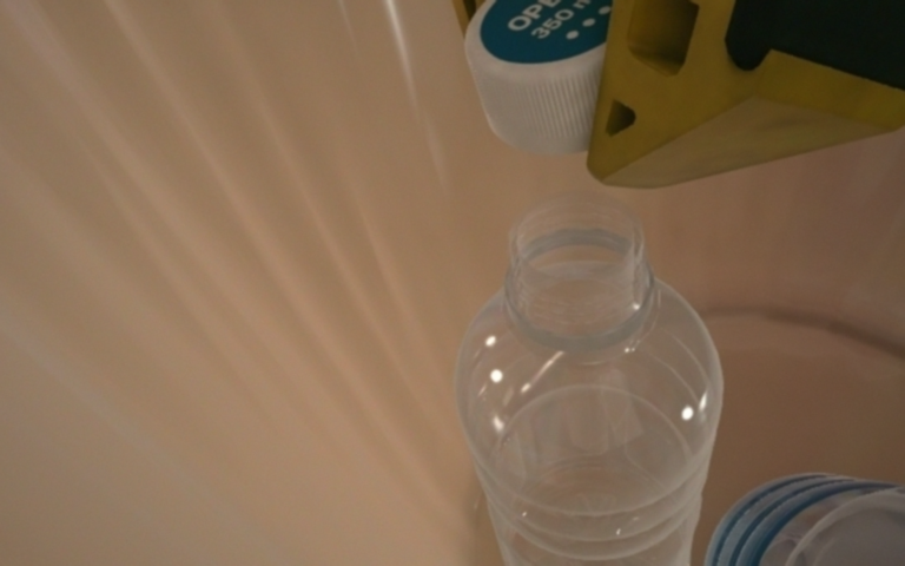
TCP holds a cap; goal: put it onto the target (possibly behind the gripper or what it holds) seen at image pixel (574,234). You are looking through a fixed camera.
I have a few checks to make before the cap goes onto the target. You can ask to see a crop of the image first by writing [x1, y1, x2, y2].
[400, 0, 820, 420]
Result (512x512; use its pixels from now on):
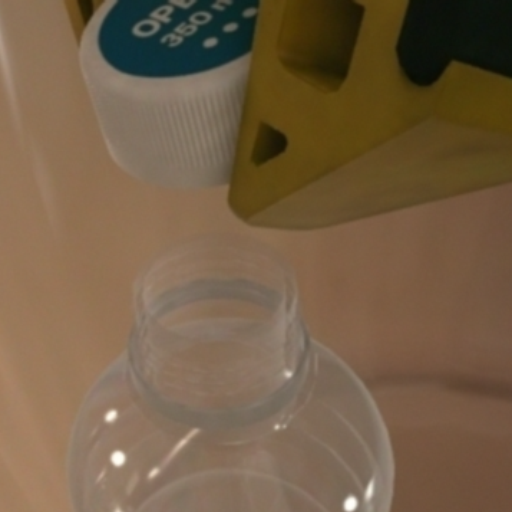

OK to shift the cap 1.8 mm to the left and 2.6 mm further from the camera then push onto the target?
Not yet. That move goes the wrong way. Swing the cap's rear end 8.2 deg to the right and 2.7 deg further from the camera, pivoting on its bottom. Move the cap 1.8 mm to the left and 2.6 mm nearer to the camera. Then push it straight on.
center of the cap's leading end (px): (216, 109)
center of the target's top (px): (213, 286)
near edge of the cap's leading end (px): (221, 186)
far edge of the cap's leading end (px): (210, 43)
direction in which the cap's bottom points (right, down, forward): [0.31, 0.60, 0.74]
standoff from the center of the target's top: 30.8 mm
